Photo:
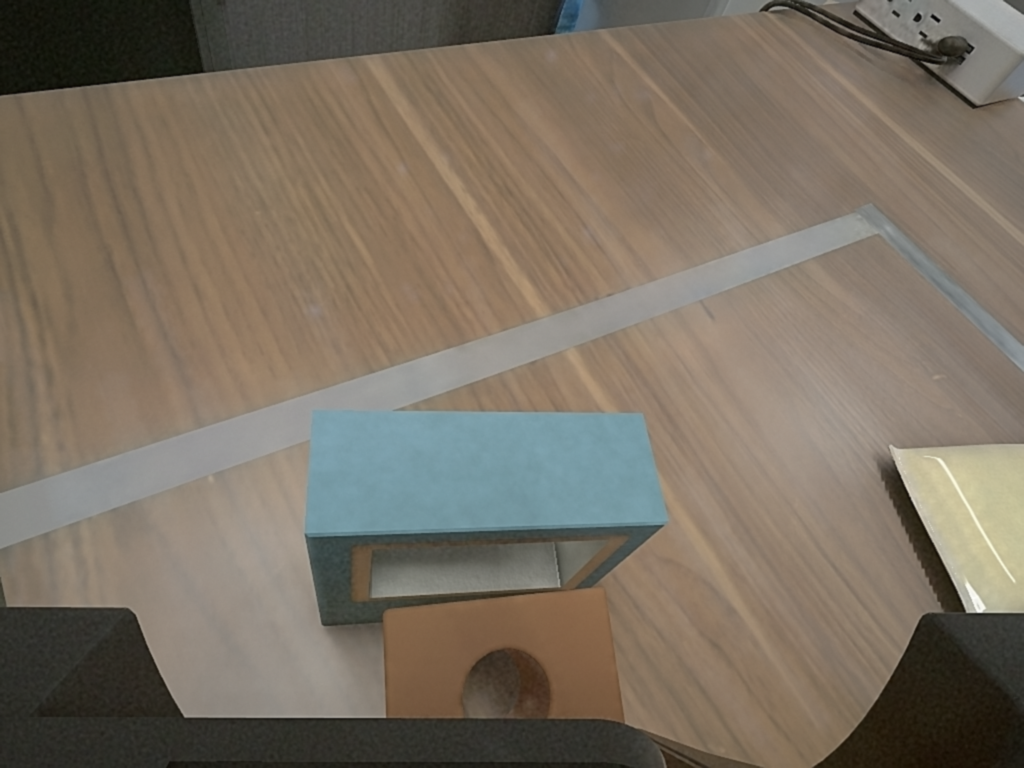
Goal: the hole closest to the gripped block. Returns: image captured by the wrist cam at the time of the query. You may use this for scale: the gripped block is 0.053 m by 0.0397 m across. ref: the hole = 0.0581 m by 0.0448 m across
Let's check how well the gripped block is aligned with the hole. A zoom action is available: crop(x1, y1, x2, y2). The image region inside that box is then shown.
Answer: crop(310, 318, 760, 768)
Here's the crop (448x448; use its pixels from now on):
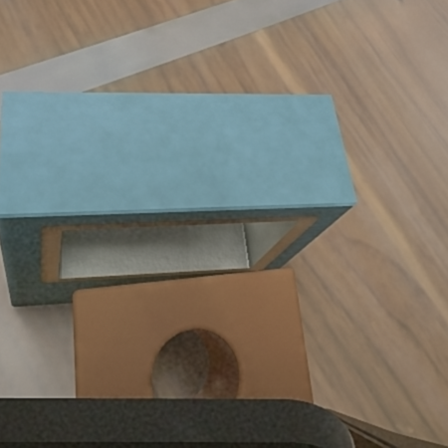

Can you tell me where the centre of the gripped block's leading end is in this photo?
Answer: (176, 281)

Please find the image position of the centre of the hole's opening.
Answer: (170, 251)

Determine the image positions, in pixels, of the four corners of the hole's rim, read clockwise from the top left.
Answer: (61, 230), (299, 220), (251, 267), (57, 278)

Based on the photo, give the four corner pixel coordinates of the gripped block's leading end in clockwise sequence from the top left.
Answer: (72, 290), (294, 266), (254, 274), (74, 293)

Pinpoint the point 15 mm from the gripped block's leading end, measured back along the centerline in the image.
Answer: (181, 343)

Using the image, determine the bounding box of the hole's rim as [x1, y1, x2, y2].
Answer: [57, 220, 299, 278]

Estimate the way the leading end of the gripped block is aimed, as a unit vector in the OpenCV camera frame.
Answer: [-0.10, -0.93, 0.34]

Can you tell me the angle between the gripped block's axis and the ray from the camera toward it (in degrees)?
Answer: 89

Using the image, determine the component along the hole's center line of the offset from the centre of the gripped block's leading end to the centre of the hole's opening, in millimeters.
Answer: 8

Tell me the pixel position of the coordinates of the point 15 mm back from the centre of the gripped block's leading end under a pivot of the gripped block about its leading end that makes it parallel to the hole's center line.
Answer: (181, 342)

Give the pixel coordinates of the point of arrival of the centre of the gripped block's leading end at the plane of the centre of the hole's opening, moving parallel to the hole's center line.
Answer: (173, 252)

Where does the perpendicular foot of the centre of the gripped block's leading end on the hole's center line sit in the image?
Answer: (172, 281)

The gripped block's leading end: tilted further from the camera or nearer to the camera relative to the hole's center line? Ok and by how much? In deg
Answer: 11° nearer

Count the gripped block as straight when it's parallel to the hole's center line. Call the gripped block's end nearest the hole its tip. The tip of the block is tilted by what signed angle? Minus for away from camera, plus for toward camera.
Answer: +11°

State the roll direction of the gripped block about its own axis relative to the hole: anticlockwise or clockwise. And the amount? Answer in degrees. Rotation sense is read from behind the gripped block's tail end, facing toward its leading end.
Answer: 3° anticlockwise

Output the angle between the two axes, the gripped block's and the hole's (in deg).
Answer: 11
